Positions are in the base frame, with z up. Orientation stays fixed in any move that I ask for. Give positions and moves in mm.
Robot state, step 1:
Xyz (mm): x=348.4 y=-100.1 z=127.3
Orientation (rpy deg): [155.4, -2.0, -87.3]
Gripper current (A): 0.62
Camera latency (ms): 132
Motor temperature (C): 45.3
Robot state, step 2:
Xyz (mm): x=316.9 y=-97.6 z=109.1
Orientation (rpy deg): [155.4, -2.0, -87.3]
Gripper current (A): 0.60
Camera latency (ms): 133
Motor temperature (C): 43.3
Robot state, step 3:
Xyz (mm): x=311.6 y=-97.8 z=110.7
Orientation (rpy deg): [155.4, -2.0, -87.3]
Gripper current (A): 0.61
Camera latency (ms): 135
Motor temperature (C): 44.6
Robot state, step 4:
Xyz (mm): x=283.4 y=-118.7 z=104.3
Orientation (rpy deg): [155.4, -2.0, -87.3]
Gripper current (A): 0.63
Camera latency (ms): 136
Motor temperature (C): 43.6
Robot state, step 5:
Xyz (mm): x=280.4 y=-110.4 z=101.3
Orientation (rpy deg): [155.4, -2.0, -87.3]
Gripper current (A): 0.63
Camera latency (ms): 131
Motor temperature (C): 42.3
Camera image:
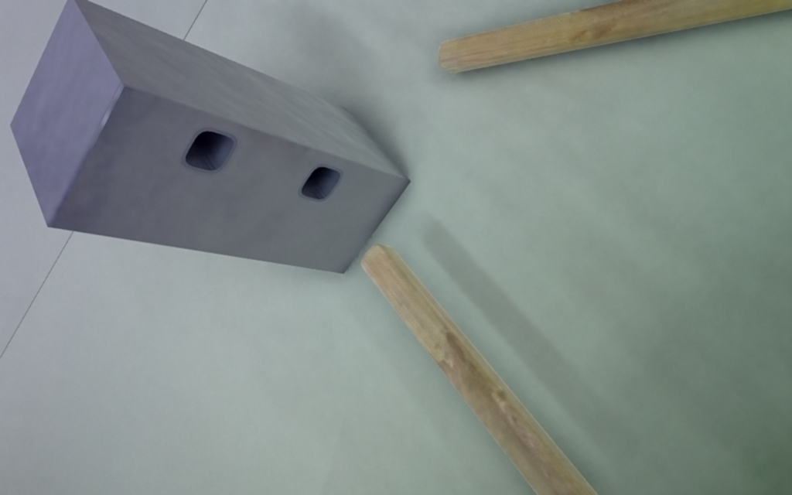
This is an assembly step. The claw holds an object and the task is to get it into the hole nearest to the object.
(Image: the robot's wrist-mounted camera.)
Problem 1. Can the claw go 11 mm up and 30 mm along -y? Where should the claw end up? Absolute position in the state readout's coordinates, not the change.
x=280.4 y=-140.4 z=112.3

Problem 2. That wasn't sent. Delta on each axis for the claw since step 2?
x=-36.5 y=-12.8 z=-7.8
